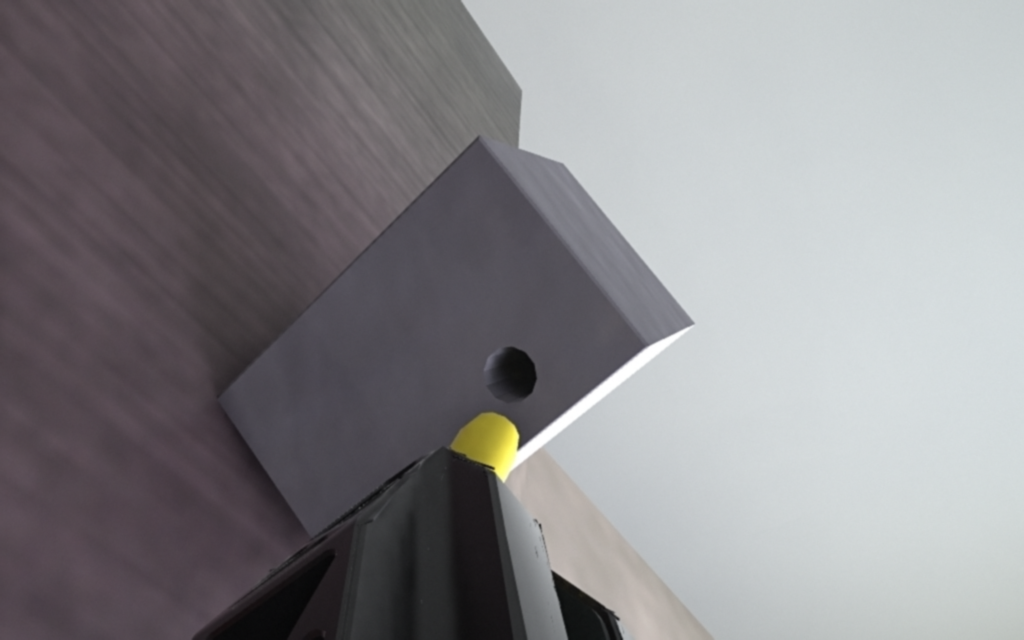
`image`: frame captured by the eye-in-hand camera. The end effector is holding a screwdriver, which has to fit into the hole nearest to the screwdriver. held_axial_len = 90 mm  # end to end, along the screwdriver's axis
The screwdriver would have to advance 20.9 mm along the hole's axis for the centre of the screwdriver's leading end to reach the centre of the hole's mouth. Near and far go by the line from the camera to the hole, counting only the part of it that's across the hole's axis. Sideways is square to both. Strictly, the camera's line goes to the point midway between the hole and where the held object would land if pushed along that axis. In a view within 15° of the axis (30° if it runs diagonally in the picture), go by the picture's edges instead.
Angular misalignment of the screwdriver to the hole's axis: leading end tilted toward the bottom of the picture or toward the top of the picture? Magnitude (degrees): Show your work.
Leading end at (495, 431)
10 mm back along its center line: (466, 482)
If it were straight, that would be at (465, 447)
The difference has a component of 33.6 px toward the bottom of the picture
At about 8.04 px/mm, that's 33.6 / 8.04 = 4.2 mm
Its rear end leans asin(4.2 / 10) = 25° that way, so its leading end points toward the top of the picture
Answer: 25° up

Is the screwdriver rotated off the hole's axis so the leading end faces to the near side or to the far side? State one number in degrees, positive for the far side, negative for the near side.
-16

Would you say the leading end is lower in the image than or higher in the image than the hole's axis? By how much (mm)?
6.8 mm lower

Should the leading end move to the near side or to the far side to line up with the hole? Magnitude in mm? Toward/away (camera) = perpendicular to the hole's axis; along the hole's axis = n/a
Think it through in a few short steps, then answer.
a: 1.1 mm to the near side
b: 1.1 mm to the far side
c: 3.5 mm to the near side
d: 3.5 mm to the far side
Leading end at (495, 431), hole at (509, 374)
Gap along the axis ≈ 20.9 mm
Pushed straight in, it lands at (545, 405)
Its miss has a component of 20.5 px to the near side
Scale that way ≈ 5.8 px/mm
Offset = 20.5 / 5.8 = 3.5 mm
Answer: d

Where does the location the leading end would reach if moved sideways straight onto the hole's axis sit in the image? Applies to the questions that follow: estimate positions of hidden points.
(454, 394)
